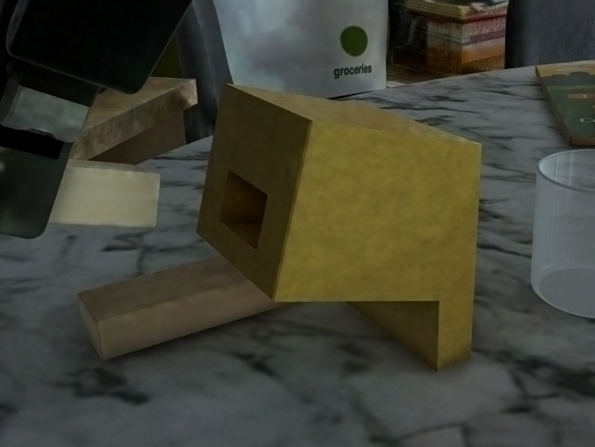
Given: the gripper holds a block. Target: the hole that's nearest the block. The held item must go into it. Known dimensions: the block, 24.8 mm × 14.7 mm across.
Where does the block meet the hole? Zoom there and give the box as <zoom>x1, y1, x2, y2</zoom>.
<zoom>50, 30, 340, 320</zoom>
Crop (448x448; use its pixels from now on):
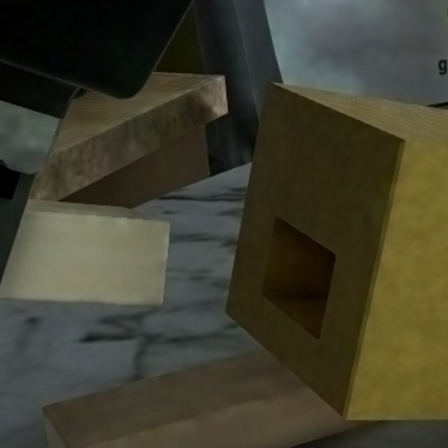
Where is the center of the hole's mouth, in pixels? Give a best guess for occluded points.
x=296, y=275
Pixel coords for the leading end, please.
x=144, y=254
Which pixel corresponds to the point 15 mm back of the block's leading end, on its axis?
x=60, y=249
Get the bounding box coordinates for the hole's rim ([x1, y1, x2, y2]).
[260, 215, 336, 340]
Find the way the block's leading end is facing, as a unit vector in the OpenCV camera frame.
[0.86, 0.04, 0.51]
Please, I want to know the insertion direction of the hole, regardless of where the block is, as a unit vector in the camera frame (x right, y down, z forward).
[0.85, 0.05, 0.52]
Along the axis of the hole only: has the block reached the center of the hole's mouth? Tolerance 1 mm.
No
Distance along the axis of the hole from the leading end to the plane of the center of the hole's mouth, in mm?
26 mm
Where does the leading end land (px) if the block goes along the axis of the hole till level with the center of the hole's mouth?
x=272, y=263
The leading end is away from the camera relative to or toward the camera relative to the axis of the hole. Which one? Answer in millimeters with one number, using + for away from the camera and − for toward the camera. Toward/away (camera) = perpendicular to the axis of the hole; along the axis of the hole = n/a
+10
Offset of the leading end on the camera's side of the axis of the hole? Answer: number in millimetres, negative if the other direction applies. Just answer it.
-10
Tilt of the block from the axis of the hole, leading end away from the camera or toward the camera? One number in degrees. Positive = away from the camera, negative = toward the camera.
-1
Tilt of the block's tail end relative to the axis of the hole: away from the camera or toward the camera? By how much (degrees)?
1 degree away
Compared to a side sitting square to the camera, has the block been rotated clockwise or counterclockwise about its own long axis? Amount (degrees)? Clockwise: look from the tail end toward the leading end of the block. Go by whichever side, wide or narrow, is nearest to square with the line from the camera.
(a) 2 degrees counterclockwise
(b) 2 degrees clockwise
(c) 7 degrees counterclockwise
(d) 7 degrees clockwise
d
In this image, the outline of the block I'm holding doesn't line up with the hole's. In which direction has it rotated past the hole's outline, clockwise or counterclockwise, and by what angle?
Counterclockwise, 9°.
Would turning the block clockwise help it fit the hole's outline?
Yes.
